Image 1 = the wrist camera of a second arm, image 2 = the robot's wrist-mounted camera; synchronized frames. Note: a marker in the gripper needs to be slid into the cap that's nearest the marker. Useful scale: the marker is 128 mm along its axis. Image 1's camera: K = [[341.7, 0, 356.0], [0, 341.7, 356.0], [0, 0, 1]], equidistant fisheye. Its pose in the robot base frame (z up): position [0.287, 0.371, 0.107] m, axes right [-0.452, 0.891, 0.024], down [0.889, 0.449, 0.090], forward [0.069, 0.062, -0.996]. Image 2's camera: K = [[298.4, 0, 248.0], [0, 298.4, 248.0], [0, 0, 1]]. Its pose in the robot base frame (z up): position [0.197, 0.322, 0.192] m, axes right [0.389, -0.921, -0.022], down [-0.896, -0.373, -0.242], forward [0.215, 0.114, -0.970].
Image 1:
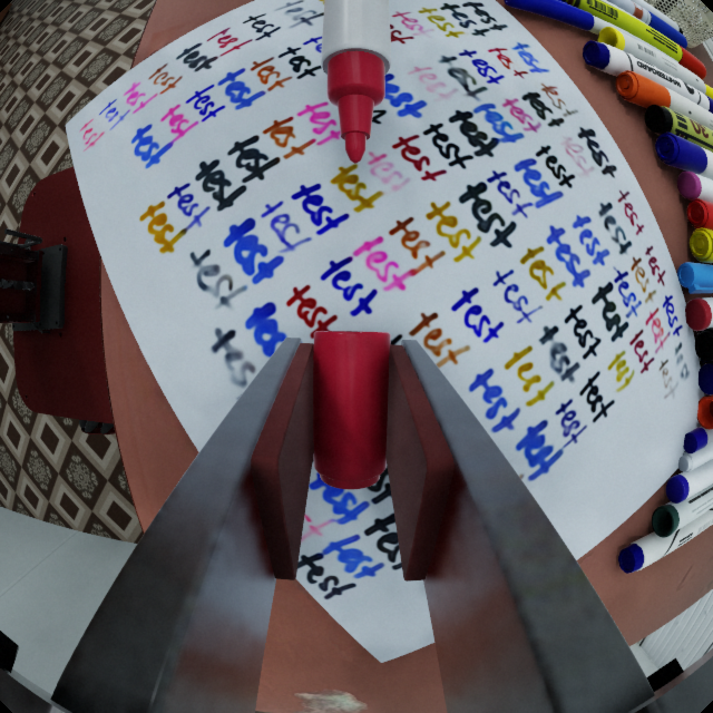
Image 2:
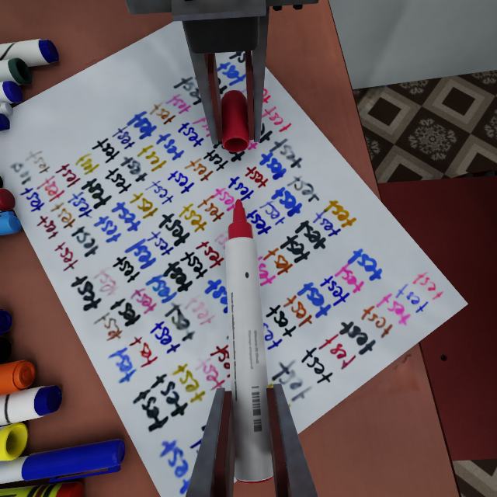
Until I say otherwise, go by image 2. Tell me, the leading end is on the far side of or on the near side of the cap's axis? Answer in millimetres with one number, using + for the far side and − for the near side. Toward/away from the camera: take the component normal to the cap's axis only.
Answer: -4

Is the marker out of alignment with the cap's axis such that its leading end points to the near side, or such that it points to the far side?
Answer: far side

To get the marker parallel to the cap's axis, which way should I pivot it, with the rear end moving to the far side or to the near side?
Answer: far side

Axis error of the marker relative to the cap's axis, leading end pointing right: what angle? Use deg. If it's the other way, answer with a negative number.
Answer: -1

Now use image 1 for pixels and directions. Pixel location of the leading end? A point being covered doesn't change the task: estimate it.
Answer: (355, 163)

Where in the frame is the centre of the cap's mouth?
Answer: (352, 331)

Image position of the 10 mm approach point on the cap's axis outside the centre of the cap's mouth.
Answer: (353, 285)

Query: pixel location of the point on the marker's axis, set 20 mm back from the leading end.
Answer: (355, 88)

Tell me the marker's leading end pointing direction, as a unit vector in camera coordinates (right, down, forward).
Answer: [-0.01, 0.98, 0.22]

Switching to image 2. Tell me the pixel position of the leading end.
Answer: (238, 198)

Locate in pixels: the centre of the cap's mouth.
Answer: (235, 144)

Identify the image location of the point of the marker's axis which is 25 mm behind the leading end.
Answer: (240, 239)

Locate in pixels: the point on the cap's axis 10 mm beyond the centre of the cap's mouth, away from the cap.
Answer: (236, 159)

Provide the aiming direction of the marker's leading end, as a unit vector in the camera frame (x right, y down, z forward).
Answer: [-0.06, -0.93, 0.37]

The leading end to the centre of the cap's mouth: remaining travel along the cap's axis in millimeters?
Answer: 37 mm

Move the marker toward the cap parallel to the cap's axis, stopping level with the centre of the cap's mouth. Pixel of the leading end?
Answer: (235, 140)

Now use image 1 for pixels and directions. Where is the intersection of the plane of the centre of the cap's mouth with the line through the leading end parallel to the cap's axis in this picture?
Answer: (351, 331)
